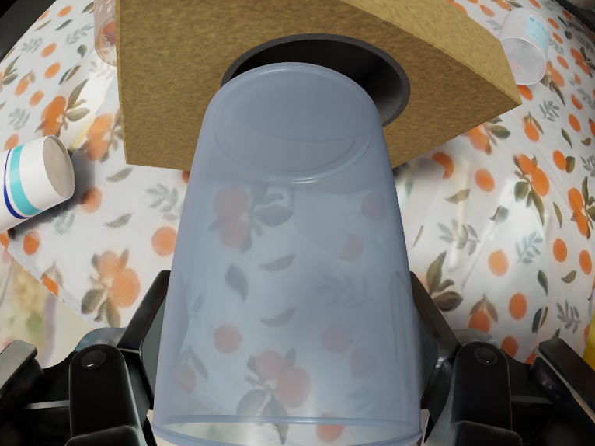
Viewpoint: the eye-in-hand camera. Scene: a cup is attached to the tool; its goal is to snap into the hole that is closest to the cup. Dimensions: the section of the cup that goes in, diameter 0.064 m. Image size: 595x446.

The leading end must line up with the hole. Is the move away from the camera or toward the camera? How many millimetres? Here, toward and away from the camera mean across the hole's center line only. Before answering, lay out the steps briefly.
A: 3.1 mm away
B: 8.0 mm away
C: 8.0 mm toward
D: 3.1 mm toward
Leading end at (292, 130), hole at (315, 99)
Gap along the axis ≈ 15.9 mm
Pushed straight in, it lands at (292, 95)
Its miss has a component of 4.5 px toward the camera
Scale that way ≈ 1.46 px/mm
Offset = 4.5 / 1.46 = 3.1 mm
Answer: A

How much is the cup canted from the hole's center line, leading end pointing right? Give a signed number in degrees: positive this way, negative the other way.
-1

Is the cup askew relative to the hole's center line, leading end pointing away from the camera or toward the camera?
away
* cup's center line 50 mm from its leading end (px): (290, 260)
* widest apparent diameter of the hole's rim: 176 px
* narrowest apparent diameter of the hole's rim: 100 px
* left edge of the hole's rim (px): (229, 101)
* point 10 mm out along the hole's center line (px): (316, 121)
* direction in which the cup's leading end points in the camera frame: [0.03, -0.92, 0.39]
